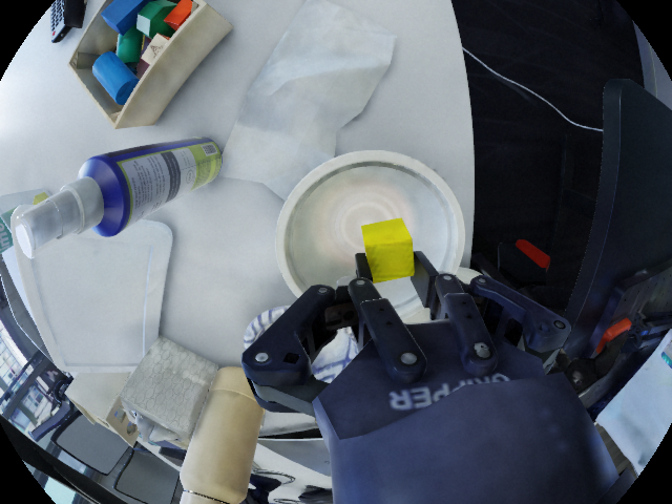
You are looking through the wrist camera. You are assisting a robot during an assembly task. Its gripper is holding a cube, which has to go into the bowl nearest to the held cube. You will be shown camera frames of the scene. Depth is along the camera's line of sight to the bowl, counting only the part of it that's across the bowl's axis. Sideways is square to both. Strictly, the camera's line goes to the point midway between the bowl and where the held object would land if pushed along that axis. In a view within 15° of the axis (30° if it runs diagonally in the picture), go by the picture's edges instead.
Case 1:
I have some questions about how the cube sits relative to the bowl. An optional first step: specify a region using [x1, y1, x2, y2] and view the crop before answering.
[210, 50, 560, 400]
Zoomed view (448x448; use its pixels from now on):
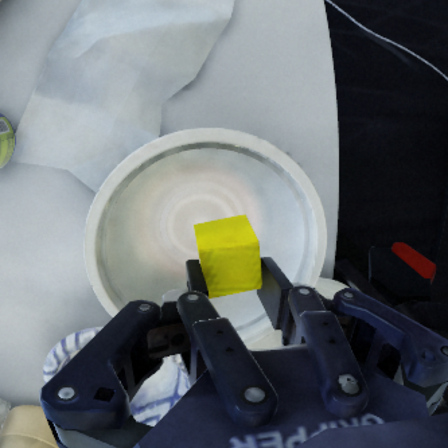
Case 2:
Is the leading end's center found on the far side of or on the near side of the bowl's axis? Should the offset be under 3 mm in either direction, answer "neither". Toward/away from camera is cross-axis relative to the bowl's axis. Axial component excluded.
Near side
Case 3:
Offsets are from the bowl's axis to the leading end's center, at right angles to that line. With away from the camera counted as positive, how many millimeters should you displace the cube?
13 mm
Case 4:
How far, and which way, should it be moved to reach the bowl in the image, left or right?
10 mm left
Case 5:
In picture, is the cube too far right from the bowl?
Yes
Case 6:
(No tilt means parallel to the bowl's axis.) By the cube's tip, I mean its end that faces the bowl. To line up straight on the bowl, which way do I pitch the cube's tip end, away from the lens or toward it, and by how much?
Away from the lens, 7°
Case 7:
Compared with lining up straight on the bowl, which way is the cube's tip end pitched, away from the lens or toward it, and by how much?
Toward the lens, 7°
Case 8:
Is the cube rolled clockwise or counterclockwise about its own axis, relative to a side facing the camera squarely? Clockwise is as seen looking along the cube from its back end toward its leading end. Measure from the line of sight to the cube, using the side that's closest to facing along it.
Clockwise
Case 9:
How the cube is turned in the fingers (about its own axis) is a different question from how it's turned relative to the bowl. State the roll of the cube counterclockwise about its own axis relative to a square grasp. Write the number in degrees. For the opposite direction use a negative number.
+11
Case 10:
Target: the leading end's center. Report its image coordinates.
[223, 241]
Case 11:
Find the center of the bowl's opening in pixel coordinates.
[210, 257]
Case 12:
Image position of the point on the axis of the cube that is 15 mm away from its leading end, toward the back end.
[227, 256]
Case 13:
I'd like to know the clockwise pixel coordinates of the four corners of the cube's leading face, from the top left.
[193, 224], [245, 213], [250, 257], [202, 267]
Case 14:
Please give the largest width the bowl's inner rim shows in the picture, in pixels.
220 px
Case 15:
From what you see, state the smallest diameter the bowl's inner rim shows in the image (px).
199 px
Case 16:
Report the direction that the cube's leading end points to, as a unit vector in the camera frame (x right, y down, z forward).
[0.00, -0.55, 0.84]
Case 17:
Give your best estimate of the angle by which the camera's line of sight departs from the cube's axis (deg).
32°
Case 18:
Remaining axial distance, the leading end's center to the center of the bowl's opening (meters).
0.013 m
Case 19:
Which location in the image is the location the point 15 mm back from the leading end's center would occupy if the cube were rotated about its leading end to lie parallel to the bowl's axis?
[227, 253]
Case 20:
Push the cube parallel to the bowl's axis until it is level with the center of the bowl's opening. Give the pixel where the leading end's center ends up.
[219, 233]
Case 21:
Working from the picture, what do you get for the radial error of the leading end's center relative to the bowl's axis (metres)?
0.017 m
